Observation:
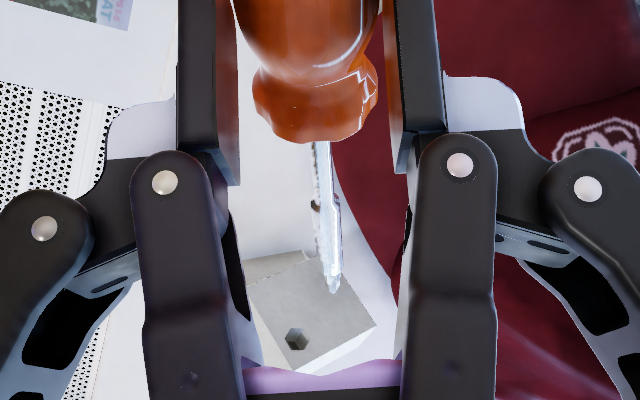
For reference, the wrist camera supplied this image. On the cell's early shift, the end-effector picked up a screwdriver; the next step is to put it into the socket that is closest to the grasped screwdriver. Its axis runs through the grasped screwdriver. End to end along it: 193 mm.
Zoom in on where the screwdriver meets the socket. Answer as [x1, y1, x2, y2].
[240, 230, 370, 360]
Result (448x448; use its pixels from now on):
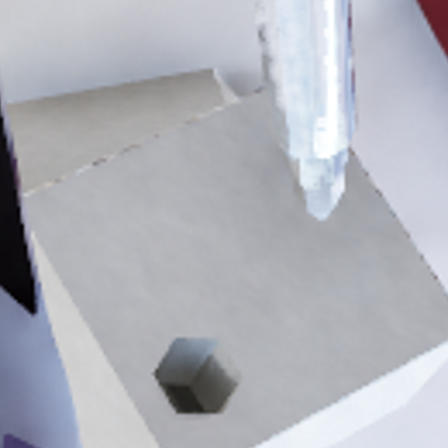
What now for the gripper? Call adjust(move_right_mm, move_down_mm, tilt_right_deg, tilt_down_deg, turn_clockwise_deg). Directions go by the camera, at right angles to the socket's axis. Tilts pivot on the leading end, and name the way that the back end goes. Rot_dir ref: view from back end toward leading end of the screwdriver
adjust(-9.0, 13.2, 20, -1, 0)
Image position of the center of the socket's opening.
(198, 375)
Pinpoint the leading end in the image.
(321, 213)
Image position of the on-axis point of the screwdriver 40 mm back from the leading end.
(304, 30)
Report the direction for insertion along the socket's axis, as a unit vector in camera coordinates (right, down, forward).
[-0.29, 0.55, 0.78]
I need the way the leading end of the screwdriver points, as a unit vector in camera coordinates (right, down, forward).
[0.06, 0.55, 0.83]
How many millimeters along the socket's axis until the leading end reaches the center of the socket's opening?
17.0 mm
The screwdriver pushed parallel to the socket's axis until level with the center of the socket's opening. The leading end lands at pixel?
(275, 277)
